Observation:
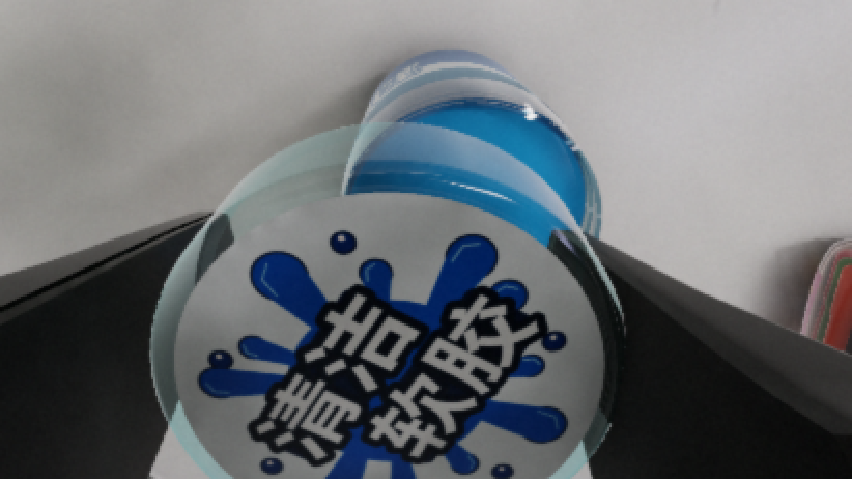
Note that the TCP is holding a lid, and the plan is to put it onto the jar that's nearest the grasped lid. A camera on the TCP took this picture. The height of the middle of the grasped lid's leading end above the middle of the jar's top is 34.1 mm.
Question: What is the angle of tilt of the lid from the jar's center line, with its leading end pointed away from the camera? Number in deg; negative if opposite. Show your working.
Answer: If it were straight, the lid would be seen about 39° from end-on
It's seen about 39° from end-on
Its rear end leans 39 - 39 = 0°
Answer: 0

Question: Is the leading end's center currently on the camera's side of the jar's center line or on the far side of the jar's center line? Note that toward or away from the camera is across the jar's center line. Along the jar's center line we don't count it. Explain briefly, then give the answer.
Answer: Leading end at (395,309), jar at (471,229)
Gap along the axis ≈ 34.1 mm
Pushed straight on, it lands at (399,211)
Its miss has a component of 24.5 px towards the camera
Scale that way ≈ 3.76 px/mm
Offset = 24.5 / 3.76 = 6.5 mm
Answer: Camera's side

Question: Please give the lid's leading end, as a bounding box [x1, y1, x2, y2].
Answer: [197, 121, 590, 454]

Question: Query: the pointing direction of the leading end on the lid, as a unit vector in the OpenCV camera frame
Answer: [-0.01, -0.31, 0.95]

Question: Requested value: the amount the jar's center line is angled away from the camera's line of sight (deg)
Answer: 31°

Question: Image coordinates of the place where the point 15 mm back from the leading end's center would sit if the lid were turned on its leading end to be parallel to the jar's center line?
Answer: (392,381)

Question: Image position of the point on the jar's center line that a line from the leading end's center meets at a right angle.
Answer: (495,331)
